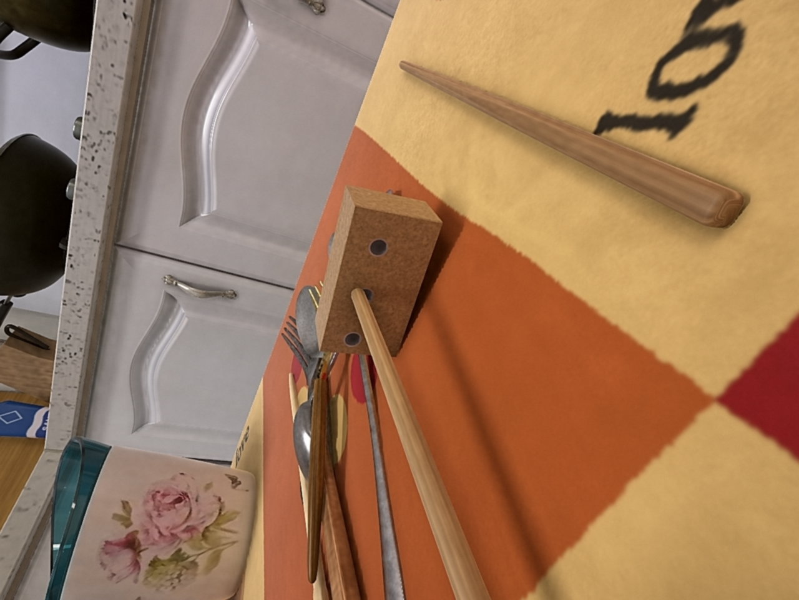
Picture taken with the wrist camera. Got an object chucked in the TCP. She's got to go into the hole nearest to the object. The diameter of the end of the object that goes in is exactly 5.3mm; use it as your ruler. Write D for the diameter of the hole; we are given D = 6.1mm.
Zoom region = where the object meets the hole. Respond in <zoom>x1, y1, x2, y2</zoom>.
<zoom>300, 260, 400, 360</zoom>
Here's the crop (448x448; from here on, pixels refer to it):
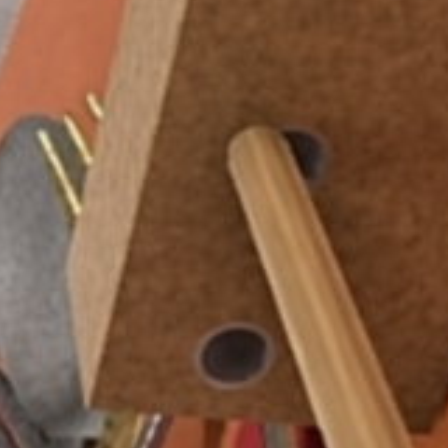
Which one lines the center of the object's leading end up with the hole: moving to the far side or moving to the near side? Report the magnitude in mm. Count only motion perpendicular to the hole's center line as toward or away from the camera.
3.0 mm to the far side
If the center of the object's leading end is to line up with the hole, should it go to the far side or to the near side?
Far side
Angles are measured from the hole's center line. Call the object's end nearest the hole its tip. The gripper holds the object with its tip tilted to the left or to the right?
The tip is tilted to the left.
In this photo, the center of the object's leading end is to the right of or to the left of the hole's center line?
Left
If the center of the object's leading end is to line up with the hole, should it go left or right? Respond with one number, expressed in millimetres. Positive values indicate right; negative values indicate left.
+2.4
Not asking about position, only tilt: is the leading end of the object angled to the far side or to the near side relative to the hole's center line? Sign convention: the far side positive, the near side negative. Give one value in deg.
-7
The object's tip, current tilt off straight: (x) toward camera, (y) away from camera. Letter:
x
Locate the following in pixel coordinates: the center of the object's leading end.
(255, 145)
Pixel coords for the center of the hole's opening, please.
(289, 161)
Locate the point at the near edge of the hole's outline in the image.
(280, 132)
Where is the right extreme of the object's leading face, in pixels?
(284, 135)
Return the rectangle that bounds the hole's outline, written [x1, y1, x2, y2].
[254, 130, 324, 192]
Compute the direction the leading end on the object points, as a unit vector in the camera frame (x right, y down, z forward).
[-0.30, -0.61, 0.74]
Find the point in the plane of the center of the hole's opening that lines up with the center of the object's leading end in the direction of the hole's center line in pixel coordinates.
(254, 141)
